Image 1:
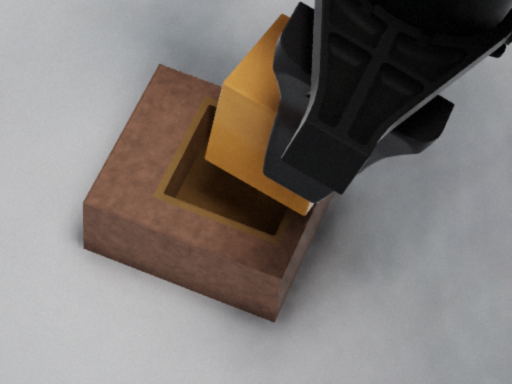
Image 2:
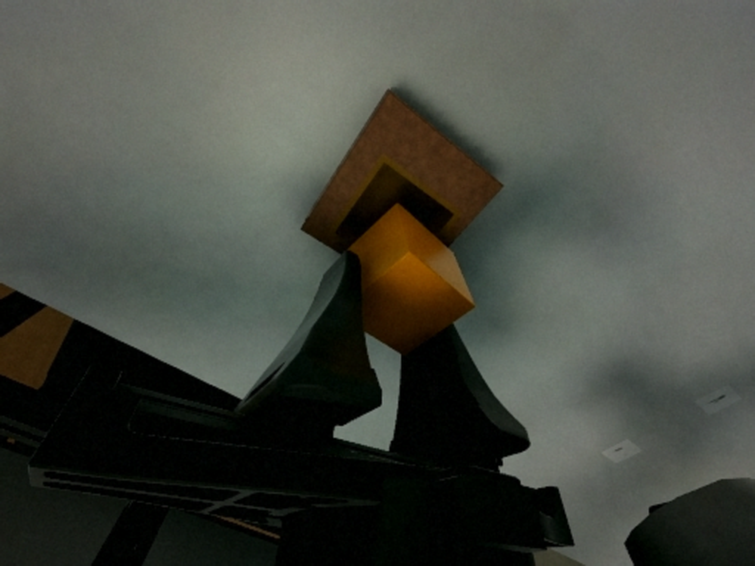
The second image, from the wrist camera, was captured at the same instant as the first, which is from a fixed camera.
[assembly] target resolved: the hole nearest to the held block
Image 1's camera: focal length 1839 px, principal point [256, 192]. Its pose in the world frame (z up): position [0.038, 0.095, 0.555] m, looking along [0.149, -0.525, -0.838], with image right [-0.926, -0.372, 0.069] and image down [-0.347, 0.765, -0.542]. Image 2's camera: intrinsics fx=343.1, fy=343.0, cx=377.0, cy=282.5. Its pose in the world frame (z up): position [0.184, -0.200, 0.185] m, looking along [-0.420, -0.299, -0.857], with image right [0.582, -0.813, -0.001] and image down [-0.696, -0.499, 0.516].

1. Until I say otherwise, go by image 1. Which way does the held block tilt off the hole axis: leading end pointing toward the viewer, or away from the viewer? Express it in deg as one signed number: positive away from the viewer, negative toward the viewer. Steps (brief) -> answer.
If it were straight, the held block would be seen about 34° from end-on
It's seen about 41° from end-on
Its rear end leans 41 - 34 = 7° away from the viewer, so its leading end points toward the viewer
Answer: -7

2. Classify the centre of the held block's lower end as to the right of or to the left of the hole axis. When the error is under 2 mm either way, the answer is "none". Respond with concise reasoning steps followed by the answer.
Leading end at [281, 151], hole at [240, 168]
Gap along the axis ≈ 4.2 mm
Pushed straight in, it lands at [280, 158]
Its miss has a component of 38.3 px to the right
Scale that way ≈ 2.9 px/mm
Offset = 38.3 / 2.9 = 13.2 mm
Answer: Right

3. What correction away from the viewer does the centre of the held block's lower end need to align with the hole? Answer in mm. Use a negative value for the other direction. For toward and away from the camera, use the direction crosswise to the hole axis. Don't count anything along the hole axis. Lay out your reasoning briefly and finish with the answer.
Image 1: leading end at [281, 151], hole at [240, 168]
Image 2: leading end at [396, 255], hole at [393, 223]
Let g be the gap along the axis, d the offset away from image 1's camera, and s the offset to the right in image 1
s ≈ 13.2 mm
In image 1 it looks 7.4 mm out along the axis: 0.56 g + 0.83 d - 0.02 s = 7.4
In image 2 it looks -0.4 mm across the axis (right is positive): 0.89 d - 0.45 s = -0.4
Solving: g = 4.5 mm, d = 6.2 mm
Answer: -6.2

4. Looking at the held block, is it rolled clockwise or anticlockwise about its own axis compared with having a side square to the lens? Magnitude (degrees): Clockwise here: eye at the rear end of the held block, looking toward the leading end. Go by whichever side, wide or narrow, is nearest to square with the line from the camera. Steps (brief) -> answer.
Across its leading end, its midline runs from [231, 123] to [332, 180]
Square to the camera, that would run from [225, 134] to [337, 168]
So it's rolled about 17° clockwise
Answer: Clockwise, 17 deg

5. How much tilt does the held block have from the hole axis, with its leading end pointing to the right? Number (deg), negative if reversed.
-6

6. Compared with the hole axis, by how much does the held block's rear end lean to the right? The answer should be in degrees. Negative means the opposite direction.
6

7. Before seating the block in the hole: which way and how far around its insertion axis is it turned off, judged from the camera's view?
clockwise 9°

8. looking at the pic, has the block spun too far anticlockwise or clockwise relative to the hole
clockwise
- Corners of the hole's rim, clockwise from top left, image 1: [209, 104], [317, 144], [274, 236], [162, 193]
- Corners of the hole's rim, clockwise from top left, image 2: [384, 161], [454, 214], [401, 275], [334, 233]
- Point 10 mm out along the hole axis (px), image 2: [394, 231]
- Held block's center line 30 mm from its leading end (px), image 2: [403, 294]
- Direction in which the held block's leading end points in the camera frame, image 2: [-0.06, -0.62, 0.78]
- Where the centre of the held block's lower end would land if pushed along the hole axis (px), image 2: [395, 251]

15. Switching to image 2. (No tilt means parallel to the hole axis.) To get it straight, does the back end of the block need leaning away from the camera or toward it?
Toward the camera

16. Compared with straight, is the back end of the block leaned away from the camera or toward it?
Away from the camera
